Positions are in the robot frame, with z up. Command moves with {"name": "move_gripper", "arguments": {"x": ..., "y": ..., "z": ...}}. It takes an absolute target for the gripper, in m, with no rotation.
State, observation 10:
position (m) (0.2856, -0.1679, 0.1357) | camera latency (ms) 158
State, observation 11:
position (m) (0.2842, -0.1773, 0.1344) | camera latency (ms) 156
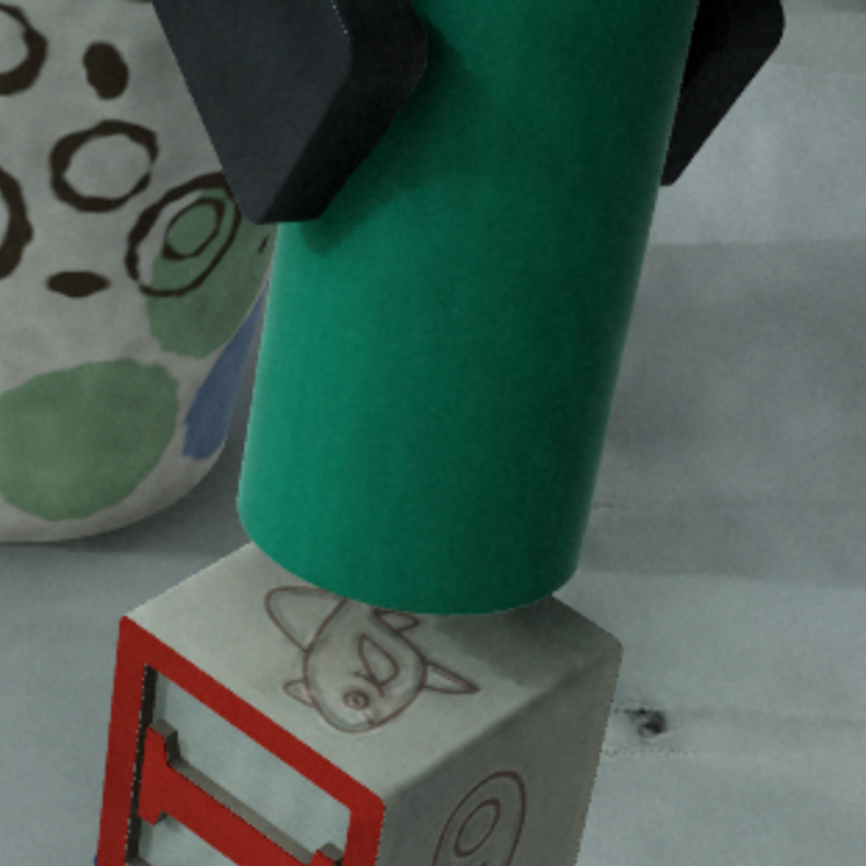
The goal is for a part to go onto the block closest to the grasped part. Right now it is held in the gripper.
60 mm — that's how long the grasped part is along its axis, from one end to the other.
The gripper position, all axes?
(0.2842, -0.1773, 0.1344)
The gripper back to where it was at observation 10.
{"name": "move_gripper", "arguments": {"x": 0.2856, "y": -0.1679, "z": 0.1357}}
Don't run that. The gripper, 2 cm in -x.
{"name": "move_gripper", "arguments": {"x": 0.2642, "y": -0.1773, "z": 0.1344}}
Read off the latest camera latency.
156 ms
